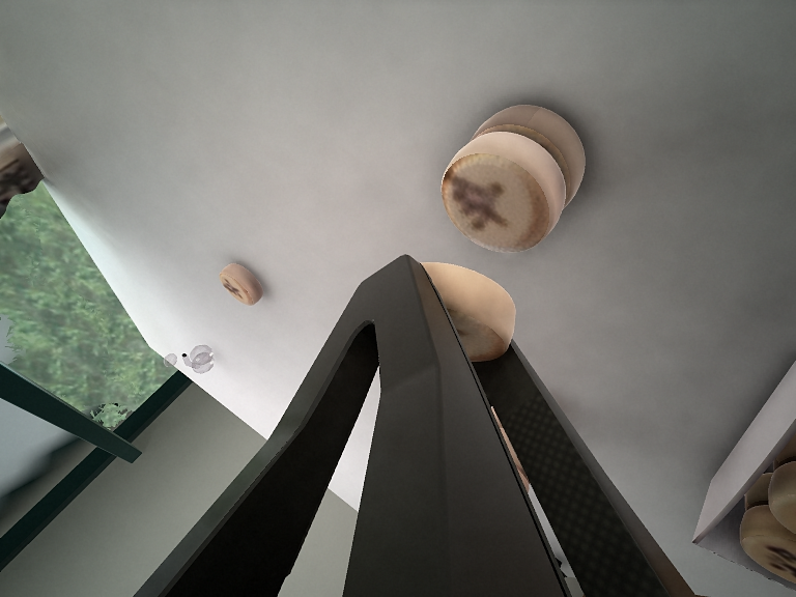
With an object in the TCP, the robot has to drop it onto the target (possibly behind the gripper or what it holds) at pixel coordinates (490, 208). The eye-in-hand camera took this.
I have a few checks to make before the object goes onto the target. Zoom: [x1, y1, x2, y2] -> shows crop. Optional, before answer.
[330, 80, 660, 410]
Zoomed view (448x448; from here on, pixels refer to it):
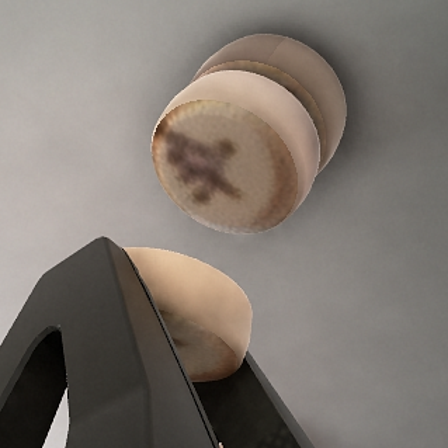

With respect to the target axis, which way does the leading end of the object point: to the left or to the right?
left

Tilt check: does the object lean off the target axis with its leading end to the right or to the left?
left

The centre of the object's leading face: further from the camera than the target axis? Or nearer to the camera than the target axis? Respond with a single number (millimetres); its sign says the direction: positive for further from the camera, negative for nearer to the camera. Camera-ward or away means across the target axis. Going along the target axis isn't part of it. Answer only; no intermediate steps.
7.4

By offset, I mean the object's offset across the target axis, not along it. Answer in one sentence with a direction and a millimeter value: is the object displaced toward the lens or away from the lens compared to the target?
It is displaced 7.4 mm away from the lens.

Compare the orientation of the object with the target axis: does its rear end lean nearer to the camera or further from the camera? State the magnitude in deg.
6° further

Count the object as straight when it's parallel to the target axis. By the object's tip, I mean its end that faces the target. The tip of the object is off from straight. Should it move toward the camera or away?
away
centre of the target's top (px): (218, 174)
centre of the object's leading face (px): (167, 290)
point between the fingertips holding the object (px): (145, 311)
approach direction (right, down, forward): [0.54, -0.67, 0.51]
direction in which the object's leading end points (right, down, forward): [0.30, -0.86, 0.42]
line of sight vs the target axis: 43°
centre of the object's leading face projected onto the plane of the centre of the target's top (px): (220, 216)
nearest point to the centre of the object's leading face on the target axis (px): (161, 249)
